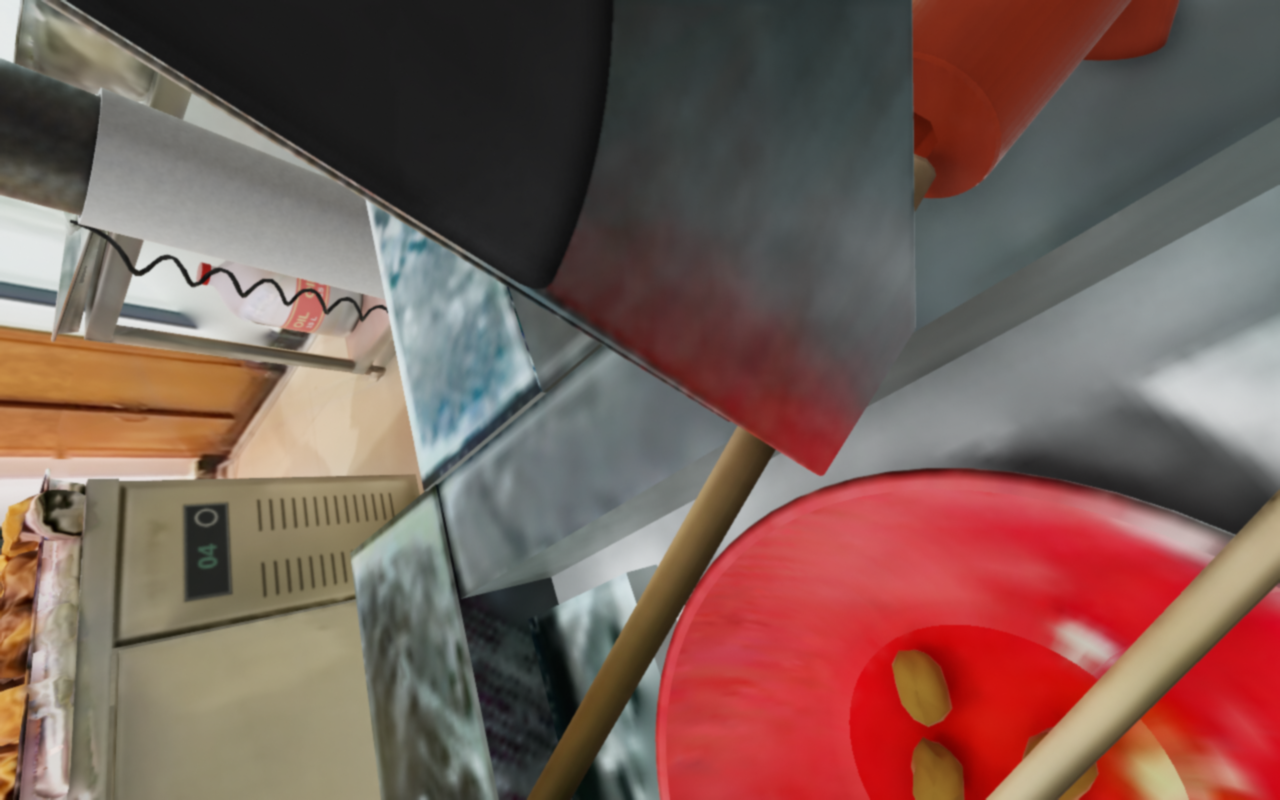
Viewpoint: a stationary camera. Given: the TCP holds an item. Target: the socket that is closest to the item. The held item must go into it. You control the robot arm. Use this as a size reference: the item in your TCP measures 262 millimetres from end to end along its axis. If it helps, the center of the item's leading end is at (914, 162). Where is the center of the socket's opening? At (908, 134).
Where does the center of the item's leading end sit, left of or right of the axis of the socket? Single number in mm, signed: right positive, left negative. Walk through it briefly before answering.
Leading end at (914, 162), socket at (908, 134)
Gap along the axis ≈ 2.4 mm
Pushed straight in, it lands at (926, 148)
Its miss has a component of 22.0 px right
Scale that way ≈ 7.68 px/mm
Offset = 22.0 / 7.68 = 2.9 mm
Final answer: +2.9
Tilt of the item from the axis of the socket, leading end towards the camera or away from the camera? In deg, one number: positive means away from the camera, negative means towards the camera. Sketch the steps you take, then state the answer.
If it were straight, the item would be seen about 53° from end-on
It's seen about 63° from end-on
Its rear end leans 63 - 53 = 10° away from the camera, so its leading end points towards the camera
Final answer: -10
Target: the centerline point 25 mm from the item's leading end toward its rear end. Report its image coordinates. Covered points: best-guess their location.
(816, 332)
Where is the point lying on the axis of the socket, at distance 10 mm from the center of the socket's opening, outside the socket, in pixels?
(861, 192)
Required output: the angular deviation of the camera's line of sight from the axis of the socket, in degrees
52
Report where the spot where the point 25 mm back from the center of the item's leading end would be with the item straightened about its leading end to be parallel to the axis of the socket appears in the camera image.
(794, 307)
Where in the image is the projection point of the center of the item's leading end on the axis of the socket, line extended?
(897, 148)
